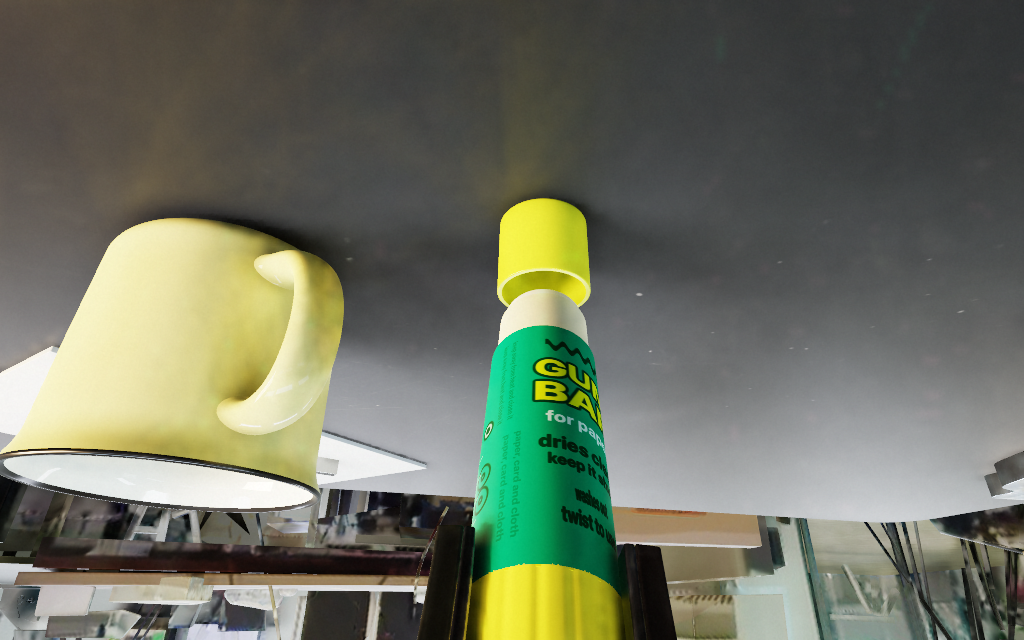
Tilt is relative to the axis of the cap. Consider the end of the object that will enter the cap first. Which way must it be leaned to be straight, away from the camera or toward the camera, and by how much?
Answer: Toward the camera, 27°

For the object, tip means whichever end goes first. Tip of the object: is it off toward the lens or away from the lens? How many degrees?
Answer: Away from the lens, 27°

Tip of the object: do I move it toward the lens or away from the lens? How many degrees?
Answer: Toward the lens, 27°
